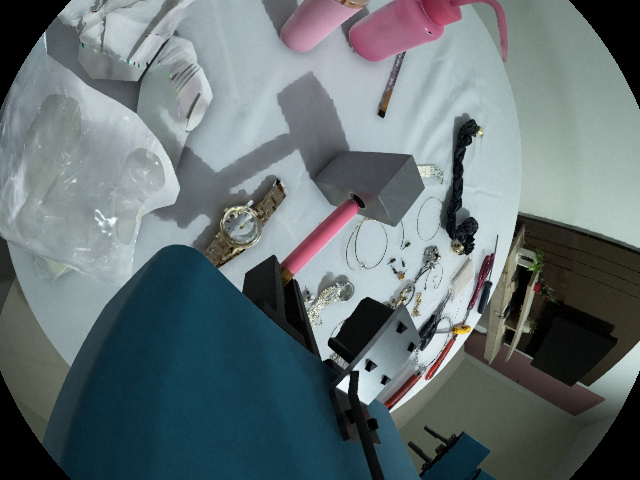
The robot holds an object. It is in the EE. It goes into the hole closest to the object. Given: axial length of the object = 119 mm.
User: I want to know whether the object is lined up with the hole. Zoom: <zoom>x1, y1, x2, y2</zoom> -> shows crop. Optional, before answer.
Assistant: <zoom>300, 160, 400, 260</zoom>
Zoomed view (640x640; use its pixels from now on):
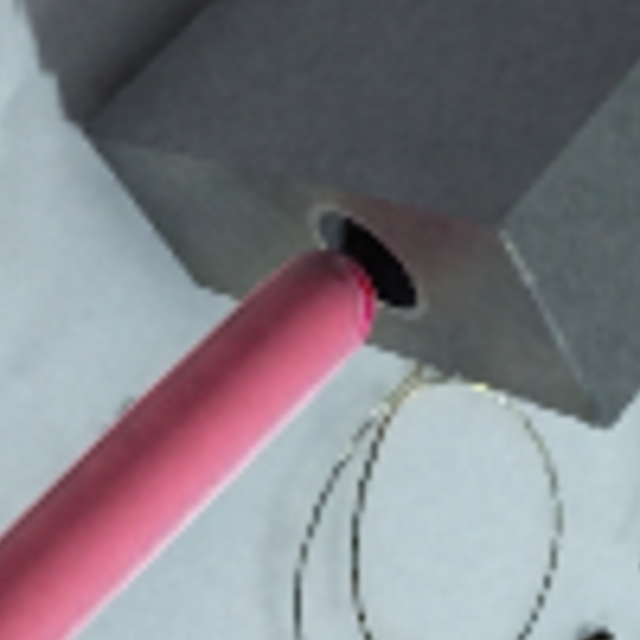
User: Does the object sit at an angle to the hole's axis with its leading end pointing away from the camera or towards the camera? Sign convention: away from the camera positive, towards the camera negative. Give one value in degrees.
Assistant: 8
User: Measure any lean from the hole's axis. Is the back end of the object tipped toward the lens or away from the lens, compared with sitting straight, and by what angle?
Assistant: Toward the lens, 8°
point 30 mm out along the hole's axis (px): (198,450)
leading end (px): (356,271)
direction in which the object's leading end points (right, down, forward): [0.68, -0.68, 0.28]
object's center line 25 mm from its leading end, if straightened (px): (216,428)
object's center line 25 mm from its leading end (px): (213,412)
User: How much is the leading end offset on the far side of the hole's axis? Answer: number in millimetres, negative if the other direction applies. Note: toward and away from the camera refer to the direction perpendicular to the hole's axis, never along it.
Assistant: -0.2
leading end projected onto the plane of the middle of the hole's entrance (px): (366,260)
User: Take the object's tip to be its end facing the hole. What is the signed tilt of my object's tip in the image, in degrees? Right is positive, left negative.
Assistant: 3°
